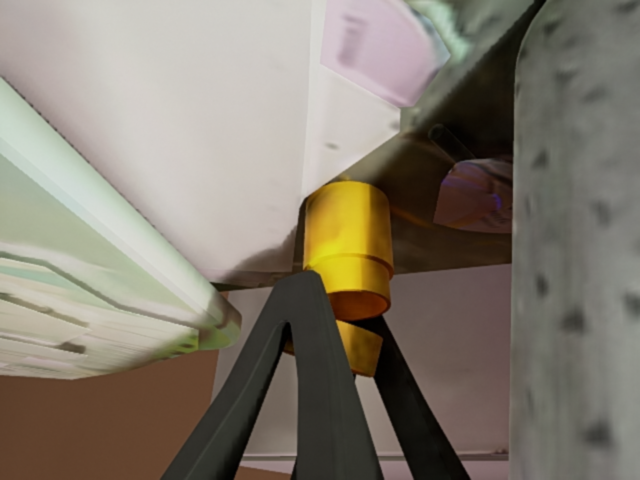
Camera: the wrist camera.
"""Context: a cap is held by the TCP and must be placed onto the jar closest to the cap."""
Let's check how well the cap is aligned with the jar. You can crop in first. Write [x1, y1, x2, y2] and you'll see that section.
[240, 230, 420, 410]
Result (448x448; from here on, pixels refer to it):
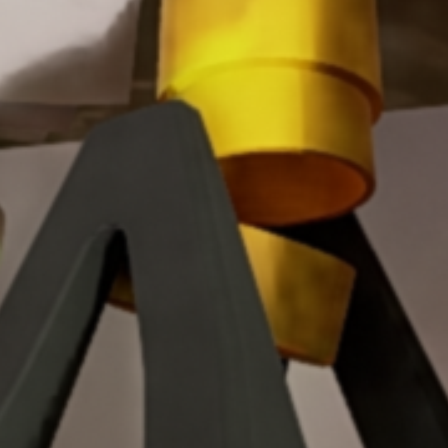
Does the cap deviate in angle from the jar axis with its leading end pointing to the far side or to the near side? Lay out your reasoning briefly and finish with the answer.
If it were straight, the cap would be seen about 71° from end-on
It's seen about 83° from end-on
Its tail end leans 83 - 71 = 12° to the far side, so its leading end points to the near side
So: near side
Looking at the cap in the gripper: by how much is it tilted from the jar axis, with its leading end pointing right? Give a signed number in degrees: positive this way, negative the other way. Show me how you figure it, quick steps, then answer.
Leading end at (237, 239)
10 mm back along its center line: (214, 324)
If it were straight, that would be at (237, 324)
The difference has a component of 23.1 px left
At about 8.73 px/mm, that's 23.1 / 8.73 = 2.6 mm
Its tail end leans asin(2.6 / 10) = 15° that way, so its leading end points right
So: 15
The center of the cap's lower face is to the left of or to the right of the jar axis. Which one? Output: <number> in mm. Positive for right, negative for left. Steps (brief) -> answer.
Leading end at (237, 239), jar at (270, 189)
Gap along the axis ≈ 4.8 mm
Pushed straight on, it lands at (237, 201)
Its miss has a component of 32.6 px left
Scale that way ≈ 8.43 px/mm
Offset = 32.6 / 8.43 = 3.9 mm
So: -3.9
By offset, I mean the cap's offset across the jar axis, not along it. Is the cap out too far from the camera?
Yes
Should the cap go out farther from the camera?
No
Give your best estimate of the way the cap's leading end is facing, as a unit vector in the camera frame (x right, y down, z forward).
[0.27, -0.92, 0.29]
